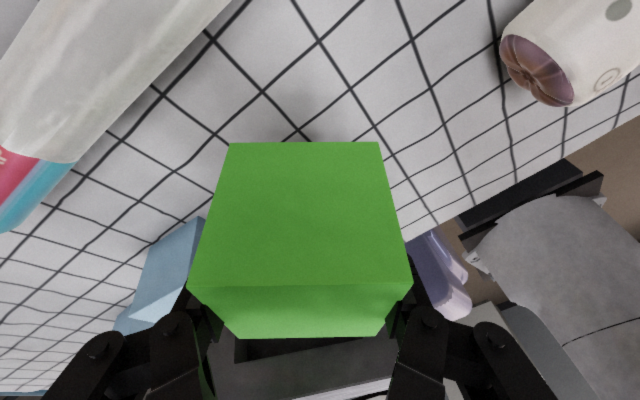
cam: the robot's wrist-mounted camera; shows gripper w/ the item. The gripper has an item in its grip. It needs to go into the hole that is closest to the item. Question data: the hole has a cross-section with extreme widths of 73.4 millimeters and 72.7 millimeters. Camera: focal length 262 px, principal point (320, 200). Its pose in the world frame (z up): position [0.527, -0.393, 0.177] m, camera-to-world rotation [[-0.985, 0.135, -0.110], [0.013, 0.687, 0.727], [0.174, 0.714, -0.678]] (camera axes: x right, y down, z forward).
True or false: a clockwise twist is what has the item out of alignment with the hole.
True
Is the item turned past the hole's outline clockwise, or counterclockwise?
clockwise
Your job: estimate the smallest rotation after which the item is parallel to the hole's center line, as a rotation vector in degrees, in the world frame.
[4, 0, 0]
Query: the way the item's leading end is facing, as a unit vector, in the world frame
[0.01, 1.00, -0.07]
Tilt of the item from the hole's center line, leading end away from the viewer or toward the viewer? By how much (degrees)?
4 degrees away
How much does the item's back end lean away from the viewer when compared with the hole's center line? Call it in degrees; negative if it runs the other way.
-4
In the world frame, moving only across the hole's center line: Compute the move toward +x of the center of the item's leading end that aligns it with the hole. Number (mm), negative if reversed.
+10.3
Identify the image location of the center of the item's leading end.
(308, 273)
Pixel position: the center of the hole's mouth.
(293, 289)
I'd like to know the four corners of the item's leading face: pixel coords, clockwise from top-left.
(256, 225), (360, 224), (375, 336), (238, 339)
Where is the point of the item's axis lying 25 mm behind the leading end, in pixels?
(306, 253)
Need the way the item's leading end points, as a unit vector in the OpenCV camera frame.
[-0.01, 0.63, 0.77]
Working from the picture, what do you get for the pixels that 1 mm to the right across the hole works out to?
1.5
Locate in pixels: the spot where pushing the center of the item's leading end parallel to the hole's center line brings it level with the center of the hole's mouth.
(309, 289)
